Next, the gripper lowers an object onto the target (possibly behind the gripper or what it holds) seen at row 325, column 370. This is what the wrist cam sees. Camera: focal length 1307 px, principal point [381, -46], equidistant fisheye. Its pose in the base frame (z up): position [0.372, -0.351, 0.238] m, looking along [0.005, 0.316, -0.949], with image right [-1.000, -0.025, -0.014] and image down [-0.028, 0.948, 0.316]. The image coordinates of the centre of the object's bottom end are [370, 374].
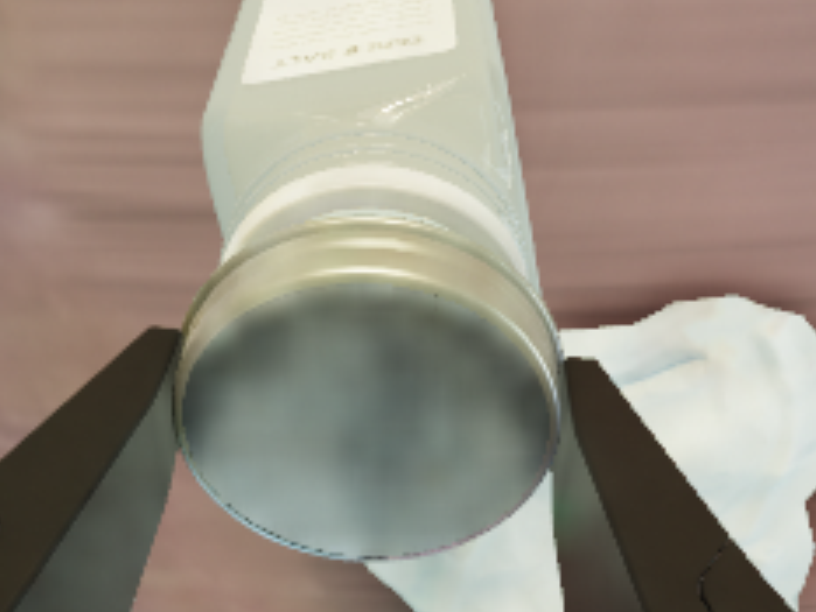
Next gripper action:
It's lined up and straight, so slide it straight on.
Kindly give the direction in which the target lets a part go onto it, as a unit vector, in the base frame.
[0.00, 0.00, -1.00]
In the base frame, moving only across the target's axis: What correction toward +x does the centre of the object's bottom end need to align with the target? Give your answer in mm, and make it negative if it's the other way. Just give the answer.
0.1
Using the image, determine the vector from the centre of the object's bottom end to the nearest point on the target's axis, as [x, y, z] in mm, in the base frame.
[0.1, 0.0, 0.0]
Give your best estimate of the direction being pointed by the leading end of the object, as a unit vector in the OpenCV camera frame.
[0.04, -0.33, 0.94]
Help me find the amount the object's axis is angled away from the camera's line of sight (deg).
38
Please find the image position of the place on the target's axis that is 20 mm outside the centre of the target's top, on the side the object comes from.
[366, 427]
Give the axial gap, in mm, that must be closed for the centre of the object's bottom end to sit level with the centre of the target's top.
10.0 mm
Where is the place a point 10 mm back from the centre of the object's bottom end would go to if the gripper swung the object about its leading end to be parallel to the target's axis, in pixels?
[368, 427]
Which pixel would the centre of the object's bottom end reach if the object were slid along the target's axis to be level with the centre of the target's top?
[371, 325]
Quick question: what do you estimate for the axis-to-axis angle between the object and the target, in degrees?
2
